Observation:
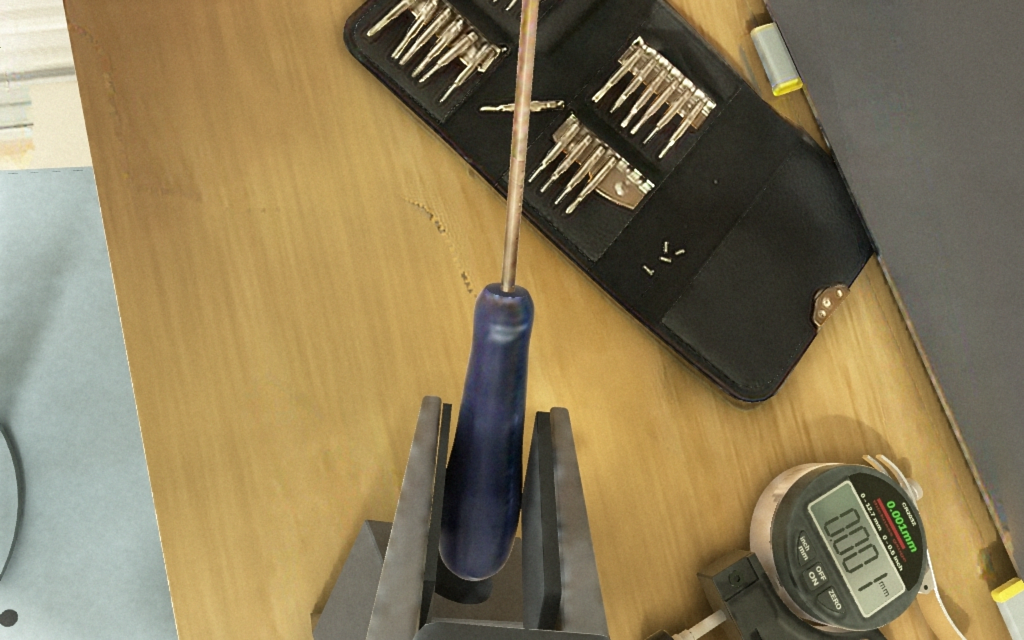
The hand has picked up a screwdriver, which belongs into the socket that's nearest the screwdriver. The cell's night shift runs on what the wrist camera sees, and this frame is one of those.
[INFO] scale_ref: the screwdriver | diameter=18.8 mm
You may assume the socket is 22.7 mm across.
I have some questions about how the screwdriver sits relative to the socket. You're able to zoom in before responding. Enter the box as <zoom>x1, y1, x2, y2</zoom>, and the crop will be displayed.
<zoom>340, 250, 730, 640</zoom>
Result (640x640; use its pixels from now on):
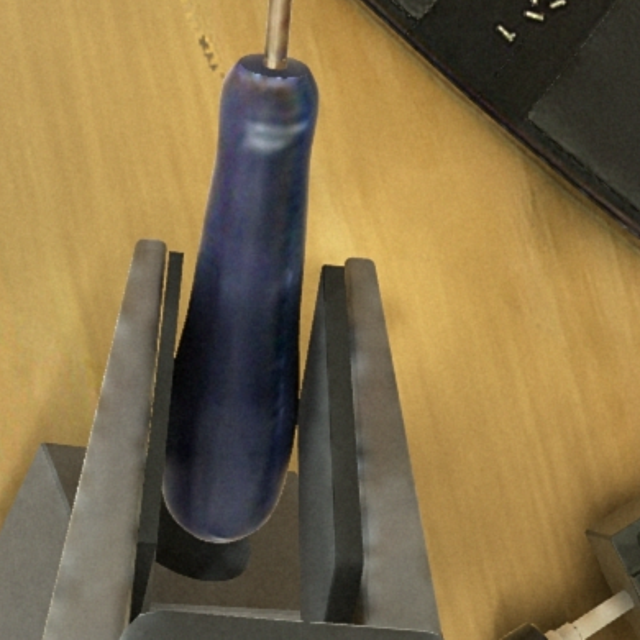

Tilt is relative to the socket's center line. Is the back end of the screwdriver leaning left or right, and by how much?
Left, 17°

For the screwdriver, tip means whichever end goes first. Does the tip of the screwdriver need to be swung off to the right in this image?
No.

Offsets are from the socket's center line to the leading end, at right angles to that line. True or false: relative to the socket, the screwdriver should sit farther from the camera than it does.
True

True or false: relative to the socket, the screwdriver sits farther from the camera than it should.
False

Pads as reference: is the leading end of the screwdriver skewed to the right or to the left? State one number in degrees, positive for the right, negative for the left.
1

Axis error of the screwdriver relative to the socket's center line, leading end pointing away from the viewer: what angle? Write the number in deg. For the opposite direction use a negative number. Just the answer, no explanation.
8

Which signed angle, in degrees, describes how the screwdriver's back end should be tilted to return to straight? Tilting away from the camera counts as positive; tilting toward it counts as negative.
+8°

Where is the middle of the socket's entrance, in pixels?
[185, 529]

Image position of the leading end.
[217, 523]

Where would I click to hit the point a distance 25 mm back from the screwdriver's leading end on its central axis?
[232, 375]

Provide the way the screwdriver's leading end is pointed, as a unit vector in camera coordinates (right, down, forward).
[-0.10, 0.92, 0.37]

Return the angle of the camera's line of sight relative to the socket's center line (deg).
57

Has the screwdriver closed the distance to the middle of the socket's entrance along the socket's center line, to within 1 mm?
No

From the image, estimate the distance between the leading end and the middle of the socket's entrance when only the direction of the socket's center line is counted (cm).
1.20

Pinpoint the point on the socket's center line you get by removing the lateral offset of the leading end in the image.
[216, 468]

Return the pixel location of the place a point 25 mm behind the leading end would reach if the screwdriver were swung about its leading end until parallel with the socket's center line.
[289, 383]

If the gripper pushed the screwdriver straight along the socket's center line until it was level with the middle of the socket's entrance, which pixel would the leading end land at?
[184, 586]
